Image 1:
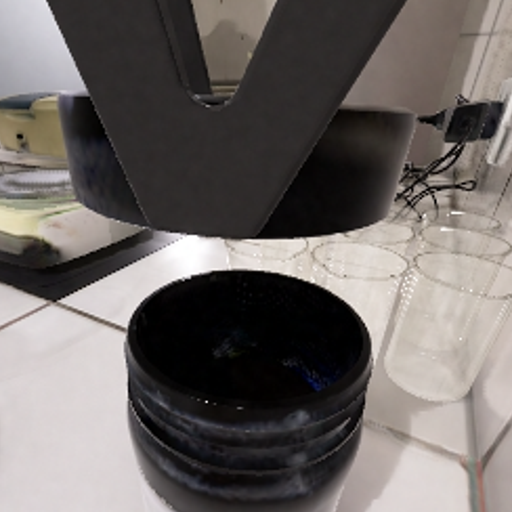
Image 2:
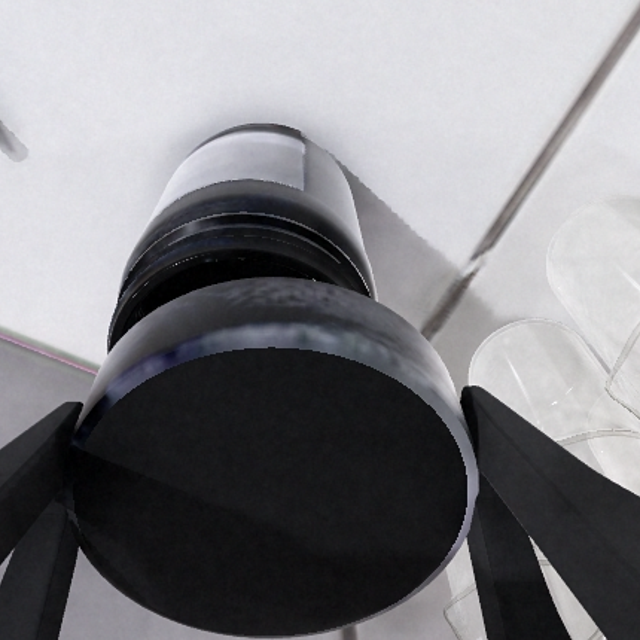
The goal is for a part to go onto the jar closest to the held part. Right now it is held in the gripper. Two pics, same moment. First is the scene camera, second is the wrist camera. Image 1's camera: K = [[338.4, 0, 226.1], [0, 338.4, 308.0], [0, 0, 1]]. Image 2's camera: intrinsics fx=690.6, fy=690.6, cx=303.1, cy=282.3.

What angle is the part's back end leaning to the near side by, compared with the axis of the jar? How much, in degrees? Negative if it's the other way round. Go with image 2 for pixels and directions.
-2
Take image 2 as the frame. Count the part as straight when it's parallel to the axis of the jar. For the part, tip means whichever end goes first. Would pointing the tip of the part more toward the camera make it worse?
Yes
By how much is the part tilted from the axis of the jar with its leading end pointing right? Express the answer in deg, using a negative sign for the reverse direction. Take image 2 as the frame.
0
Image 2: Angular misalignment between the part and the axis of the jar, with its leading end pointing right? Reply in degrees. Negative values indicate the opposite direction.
0
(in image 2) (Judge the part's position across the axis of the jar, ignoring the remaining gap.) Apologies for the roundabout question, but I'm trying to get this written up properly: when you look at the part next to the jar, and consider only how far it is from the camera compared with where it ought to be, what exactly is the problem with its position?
It's too close to the camera
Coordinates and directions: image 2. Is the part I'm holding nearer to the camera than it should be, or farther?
It's nearer than it should be.
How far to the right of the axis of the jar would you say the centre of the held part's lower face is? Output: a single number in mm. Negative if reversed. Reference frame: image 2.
7
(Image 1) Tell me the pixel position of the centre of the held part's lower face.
(232, 189)
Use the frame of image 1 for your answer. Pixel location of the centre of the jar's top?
(247, 317)
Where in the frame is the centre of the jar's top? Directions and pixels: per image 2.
(241, 370)
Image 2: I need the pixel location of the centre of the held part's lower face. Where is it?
(273, 438)
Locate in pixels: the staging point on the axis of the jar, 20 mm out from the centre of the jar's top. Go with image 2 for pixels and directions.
(234, 429)
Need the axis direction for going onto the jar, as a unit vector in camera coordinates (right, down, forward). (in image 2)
[-0.01, -0.44, 0.90]
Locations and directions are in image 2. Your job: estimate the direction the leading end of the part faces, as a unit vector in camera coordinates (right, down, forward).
[-0.02, -0.47, 0.88]
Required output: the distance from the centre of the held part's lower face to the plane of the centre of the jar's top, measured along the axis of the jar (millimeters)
28 mm
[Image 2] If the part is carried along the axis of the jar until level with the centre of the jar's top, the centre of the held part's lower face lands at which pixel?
(277, 352)
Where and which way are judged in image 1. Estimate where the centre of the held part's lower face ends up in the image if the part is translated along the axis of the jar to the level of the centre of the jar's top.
(229, 301)
